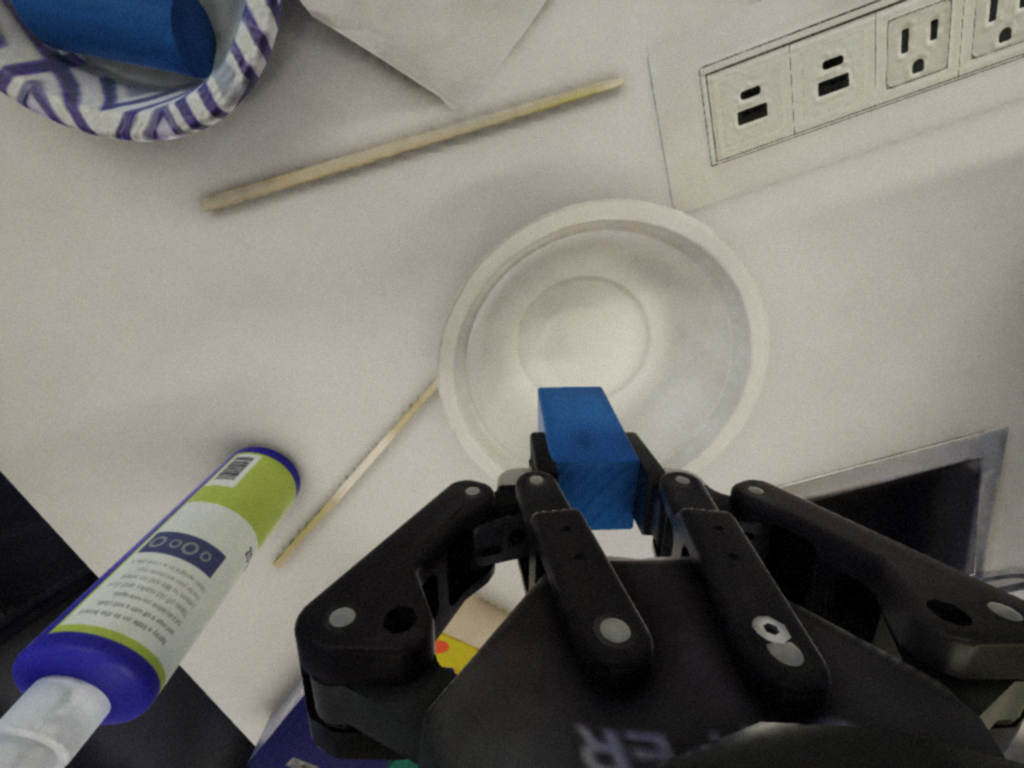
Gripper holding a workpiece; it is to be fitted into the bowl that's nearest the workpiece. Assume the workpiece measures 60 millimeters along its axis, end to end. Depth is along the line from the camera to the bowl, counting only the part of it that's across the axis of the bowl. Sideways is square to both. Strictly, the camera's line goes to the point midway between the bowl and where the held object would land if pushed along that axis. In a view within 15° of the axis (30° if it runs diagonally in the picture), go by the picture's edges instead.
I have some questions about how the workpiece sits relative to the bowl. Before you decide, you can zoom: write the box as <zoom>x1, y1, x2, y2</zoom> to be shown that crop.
<zoom>260, 30, 890, 660</zoom>
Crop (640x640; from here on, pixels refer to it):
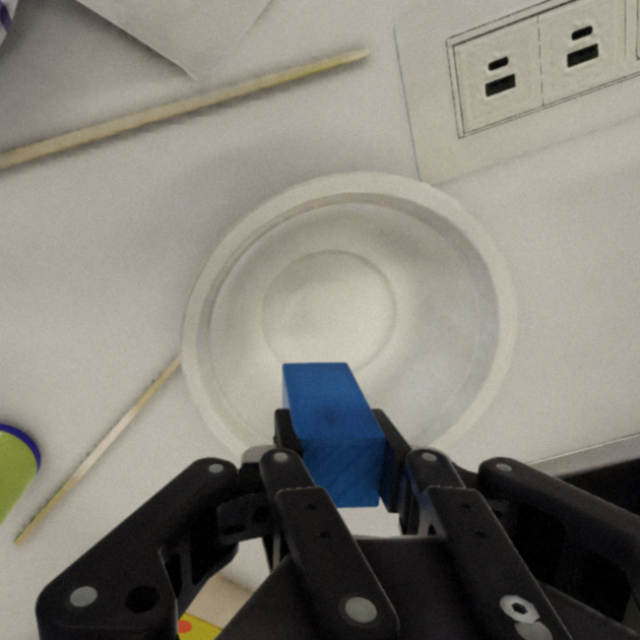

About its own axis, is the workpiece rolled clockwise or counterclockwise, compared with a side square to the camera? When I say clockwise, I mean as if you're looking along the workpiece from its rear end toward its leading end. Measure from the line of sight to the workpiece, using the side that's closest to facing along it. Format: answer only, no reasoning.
clockwise

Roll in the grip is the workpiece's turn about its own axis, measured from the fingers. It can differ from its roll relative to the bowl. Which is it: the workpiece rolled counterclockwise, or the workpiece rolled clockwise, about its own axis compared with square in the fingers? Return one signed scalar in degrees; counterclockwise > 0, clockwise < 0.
+0.8

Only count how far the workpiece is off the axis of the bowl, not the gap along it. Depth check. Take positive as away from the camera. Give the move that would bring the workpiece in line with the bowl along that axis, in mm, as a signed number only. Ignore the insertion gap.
-8.5

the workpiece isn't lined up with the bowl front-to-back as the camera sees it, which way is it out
back, away from the camera

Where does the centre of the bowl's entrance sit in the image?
(347, 352)

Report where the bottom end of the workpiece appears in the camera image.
(313, 391)

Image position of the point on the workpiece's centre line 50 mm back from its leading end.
(333, 455)

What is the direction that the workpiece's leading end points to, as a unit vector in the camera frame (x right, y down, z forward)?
[-0.02, -0.40, 0.92]

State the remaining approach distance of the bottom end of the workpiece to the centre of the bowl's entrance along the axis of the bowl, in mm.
7.0 mm

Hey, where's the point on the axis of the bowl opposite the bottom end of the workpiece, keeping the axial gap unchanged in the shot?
(351, 358)

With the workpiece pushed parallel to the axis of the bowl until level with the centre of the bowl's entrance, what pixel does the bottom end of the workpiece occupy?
(311, 384)

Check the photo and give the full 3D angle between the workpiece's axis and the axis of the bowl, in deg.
0.4°
